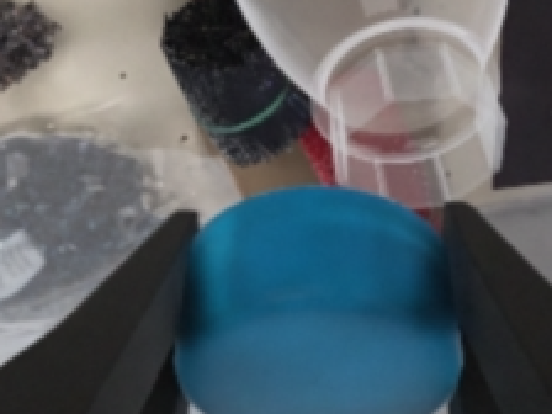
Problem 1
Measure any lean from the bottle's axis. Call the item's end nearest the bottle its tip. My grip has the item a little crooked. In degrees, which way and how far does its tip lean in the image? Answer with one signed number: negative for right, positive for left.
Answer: -5.3°

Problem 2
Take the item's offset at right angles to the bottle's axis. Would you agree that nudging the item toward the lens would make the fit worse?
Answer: Yes

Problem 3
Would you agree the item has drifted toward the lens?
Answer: Yes

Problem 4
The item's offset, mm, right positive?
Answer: -16.6 mm
